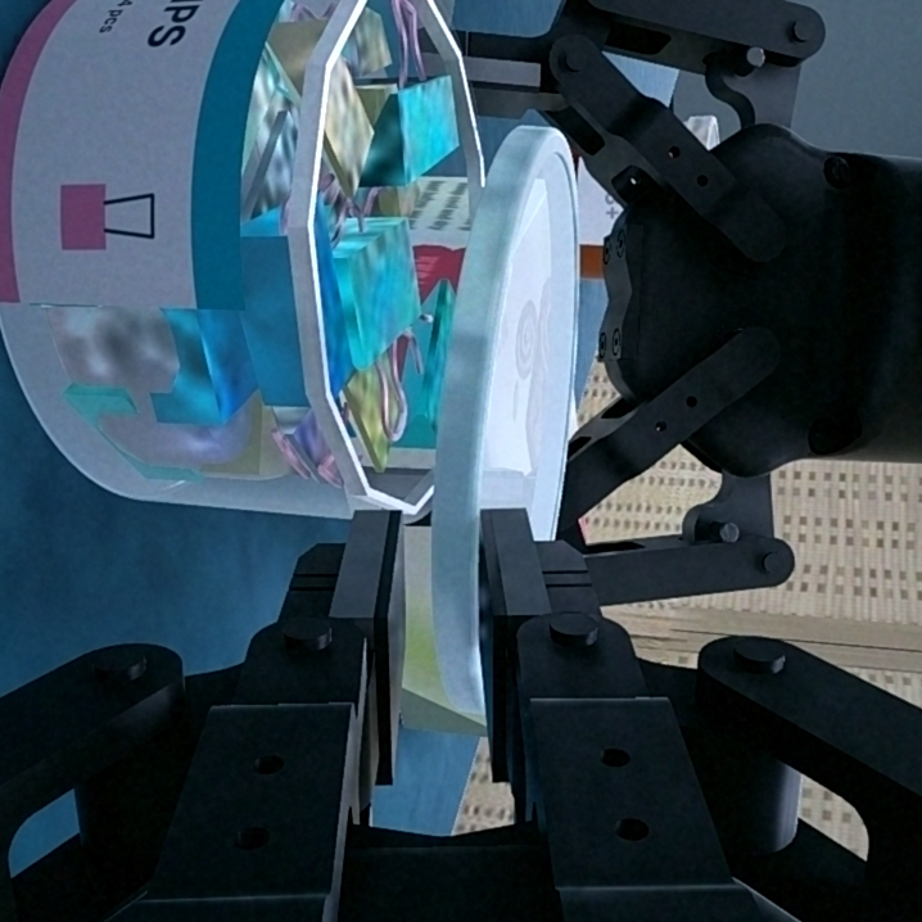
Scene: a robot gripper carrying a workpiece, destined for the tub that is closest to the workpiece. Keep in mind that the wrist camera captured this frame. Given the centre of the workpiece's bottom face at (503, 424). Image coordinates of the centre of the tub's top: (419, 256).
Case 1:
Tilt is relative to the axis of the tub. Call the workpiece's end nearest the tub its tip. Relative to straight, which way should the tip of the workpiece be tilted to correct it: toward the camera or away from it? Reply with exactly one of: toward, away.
away
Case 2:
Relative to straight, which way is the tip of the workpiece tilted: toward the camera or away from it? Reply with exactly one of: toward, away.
toward
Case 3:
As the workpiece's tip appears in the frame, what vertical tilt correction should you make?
Tip tilted down
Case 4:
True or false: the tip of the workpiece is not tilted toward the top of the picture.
False
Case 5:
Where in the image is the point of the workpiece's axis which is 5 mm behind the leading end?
(531, 427)
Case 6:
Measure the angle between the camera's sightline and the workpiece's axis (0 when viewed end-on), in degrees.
80
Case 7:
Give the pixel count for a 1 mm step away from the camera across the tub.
1.9
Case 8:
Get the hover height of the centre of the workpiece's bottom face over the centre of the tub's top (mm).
17.5
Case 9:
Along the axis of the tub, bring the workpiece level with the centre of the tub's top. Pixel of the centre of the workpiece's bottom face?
(412, 420)
